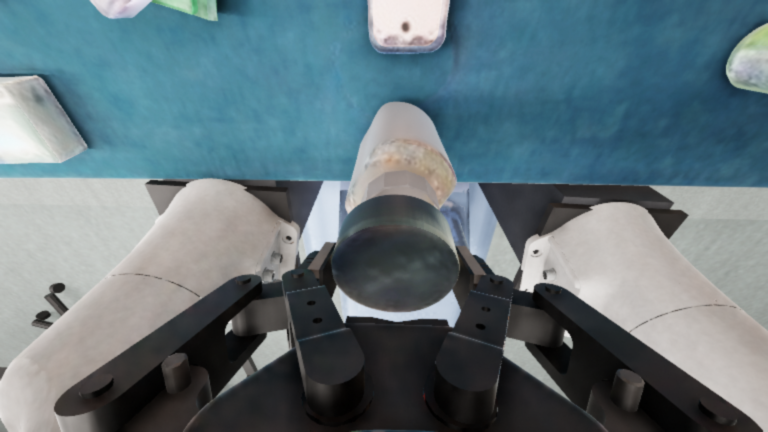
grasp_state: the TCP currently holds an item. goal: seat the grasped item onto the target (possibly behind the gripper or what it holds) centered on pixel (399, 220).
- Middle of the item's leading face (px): (395, 241)
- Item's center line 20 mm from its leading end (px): (394, 268)
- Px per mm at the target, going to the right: 1.5
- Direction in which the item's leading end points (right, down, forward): [0.04, -0.58, 0.81]
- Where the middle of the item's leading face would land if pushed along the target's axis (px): (394, 206)
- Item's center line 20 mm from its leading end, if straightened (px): (395, 268)
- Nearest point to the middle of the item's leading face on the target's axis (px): (401, 257)
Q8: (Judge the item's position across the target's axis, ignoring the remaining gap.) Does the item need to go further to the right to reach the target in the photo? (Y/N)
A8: Y
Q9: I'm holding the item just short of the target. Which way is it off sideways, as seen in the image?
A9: Left.
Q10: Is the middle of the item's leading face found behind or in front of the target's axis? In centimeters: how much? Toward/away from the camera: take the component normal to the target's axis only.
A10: In front, 1.2 cm
